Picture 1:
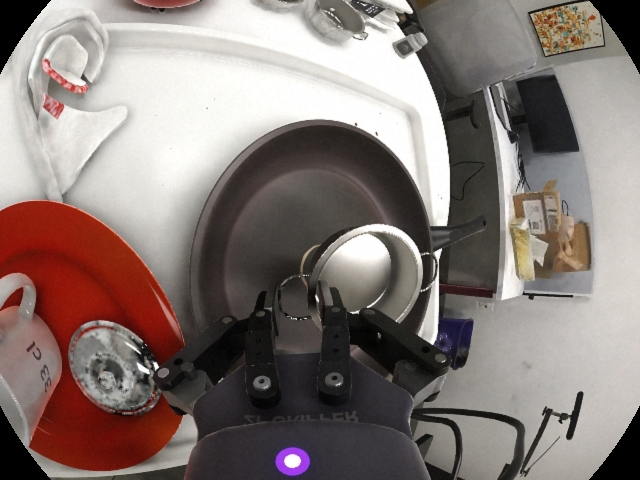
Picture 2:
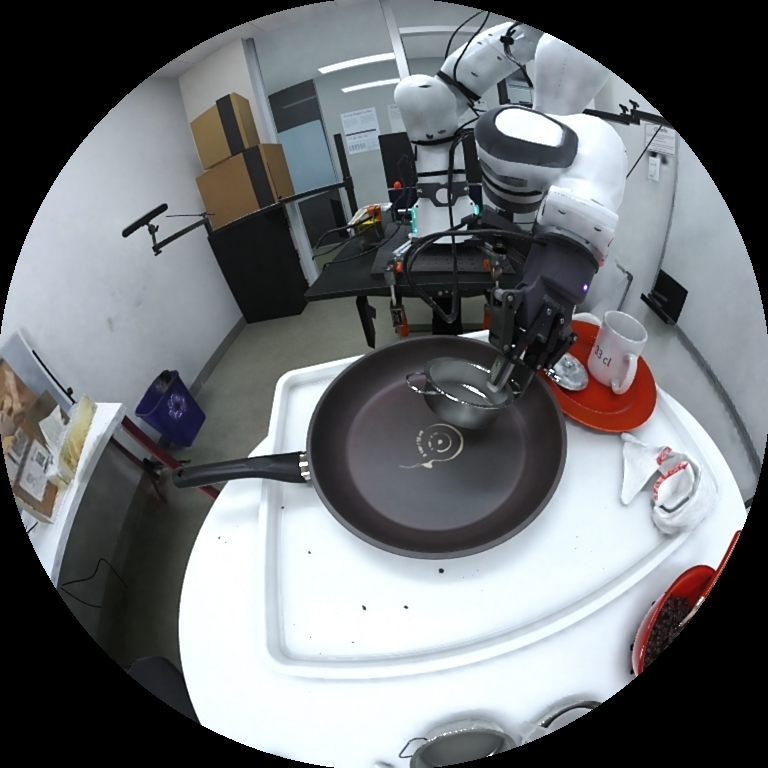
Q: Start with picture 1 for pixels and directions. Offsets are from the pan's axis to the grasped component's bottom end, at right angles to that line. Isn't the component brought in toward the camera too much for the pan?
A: Yes

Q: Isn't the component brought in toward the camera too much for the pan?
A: Yes

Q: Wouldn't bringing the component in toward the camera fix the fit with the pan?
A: No

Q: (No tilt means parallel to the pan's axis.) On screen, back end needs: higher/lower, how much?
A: Higher, 17°

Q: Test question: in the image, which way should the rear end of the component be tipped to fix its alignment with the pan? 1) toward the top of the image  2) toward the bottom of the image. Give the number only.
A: 1

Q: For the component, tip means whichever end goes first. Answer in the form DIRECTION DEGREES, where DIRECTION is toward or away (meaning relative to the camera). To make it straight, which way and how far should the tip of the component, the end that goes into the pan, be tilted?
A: toward 17

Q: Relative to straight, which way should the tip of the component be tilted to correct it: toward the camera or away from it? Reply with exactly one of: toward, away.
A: toward
